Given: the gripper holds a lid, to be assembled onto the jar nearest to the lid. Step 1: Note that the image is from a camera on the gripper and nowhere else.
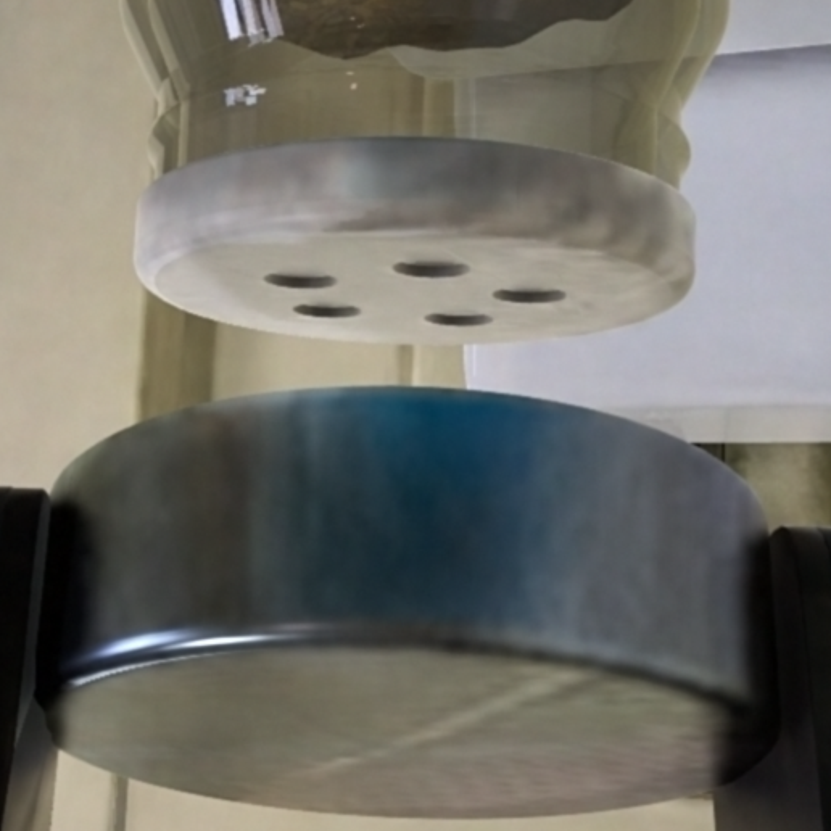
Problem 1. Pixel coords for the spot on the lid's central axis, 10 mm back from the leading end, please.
(395,683)

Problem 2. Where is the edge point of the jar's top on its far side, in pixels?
(407,347)

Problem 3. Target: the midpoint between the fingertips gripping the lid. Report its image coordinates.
(400,532)

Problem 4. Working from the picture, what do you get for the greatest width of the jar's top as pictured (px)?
560

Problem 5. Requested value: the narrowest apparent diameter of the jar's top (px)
123

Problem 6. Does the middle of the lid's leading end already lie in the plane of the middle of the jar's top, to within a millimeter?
no

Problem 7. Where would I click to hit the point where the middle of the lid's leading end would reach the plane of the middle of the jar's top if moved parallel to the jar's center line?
(409,266)

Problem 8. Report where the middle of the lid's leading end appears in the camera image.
(399,529)

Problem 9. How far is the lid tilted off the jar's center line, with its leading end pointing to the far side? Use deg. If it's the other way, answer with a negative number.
15

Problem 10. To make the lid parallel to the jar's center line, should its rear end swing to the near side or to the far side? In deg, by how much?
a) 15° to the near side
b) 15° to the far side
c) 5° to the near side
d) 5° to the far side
b

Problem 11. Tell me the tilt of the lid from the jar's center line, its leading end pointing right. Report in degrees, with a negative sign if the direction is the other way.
-1

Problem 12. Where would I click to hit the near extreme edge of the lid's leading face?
(403,379)

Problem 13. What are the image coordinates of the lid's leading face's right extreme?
(760,540)

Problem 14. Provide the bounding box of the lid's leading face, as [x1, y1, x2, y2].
[48, 380, 766, 632]

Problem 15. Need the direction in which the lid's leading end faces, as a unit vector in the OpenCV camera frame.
[0.06, -0.92, 0.40]

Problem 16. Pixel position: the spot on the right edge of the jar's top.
(692,303)

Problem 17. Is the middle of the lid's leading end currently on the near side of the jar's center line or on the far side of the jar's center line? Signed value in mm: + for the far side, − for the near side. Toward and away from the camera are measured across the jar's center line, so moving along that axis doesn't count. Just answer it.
-9

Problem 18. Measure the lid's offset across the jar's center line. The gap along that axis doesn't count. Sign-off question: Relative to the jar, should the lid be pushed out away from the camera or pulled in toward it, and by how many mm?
Out away from the camera, 9 mm

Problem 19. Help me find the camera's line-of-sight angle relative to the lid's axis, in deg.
70

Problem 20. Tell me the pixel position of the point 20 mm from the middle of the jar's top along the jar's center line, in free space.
(398,583)

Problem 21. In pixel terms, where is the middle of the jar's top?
(408,295)
